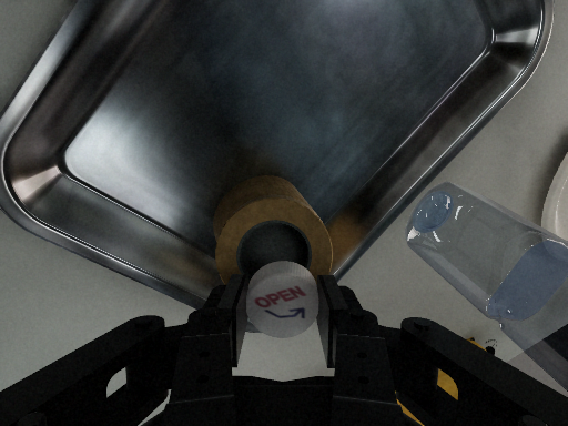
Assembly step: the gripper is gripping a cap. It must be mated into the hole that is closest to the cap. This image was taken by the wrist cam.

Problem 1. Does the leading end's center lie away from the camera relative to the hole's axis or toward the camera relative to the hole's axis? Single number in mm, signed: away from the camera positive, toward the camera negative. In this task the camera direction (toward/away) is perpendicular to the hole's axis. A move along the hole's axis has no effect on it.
13.4
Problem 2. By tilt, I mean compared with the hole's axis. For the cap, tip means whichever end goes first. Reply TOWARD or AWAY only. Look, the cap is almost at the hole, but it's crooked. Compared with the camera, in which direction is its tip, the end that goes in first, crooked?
TOWARD
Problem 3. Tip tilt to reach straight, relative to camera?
5° away from the camera.
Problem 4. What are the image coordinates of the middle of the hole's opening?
(274, 256)
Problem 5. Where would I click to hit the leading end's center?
(282, 292)
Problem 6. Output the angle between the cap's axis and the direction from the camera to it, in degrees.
28°
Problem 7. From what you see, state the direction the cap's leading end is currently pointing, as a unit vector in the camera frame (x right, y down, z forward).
[0.01, -0.25, 0.97]
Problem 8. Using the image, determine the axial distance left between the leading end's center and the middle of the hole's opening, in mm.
12.8 mm
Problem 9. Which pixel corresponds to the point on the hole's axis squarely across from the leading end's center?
(273, 264)
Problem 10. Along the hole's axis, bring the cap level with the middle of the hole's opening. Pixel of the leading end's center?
(282, 282)
